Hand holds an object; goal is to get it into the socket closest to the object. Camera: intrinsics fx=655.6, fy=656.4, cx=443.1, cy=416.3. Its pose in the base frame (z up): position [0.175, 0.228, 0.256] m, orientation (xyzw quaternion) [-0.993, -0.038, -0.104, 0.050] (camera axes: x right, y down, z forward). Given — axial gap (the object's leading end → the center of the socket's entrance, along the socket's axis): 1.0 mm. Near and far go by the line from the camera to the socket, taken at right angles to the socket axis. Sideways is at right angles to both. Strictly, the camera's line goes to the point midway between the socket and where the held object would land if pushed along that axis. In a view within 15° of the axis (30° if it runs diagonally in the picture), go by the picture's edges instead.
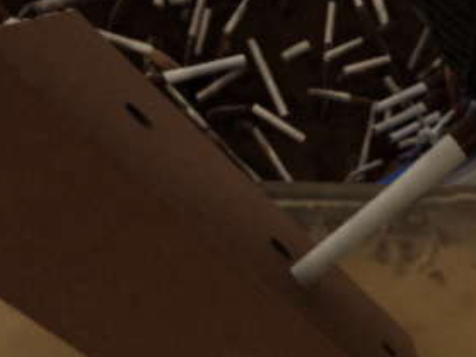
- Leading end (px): [297, 278]
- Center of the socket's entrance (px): [281, 249]
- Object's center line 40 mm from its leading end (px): [457, 145]
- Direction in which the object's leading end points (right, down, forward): [-0.79, 0.61, 0.11]
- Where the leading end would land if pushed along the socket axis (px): [294, 281]
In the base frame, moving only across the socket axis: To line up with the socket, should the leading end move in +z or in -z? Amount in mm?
-z, 6.9 mm
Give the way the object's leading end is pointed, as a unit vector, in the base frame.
[-0.69, -0.64, -0.33]
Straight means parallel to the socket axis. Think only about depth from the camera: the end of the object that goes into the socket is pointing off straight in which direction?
Toward the camera
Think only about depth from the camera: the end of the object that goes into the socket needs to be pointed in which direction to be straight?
Away from the camera
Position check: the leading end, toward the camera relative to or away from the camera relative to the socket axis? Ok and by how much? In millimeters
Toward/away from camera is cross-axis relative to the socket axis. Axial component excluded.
Toward, 9.7 mm
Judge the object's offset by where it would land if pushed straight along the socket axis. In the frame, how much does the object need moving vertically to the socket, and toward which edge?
6.3 mm, toward the top edge
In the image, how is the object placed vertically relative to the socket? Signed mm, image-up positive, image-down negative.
-6.3 mm
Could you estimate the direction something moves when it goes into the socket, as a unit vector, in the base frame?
[-0.64, -0.62, -0.45]
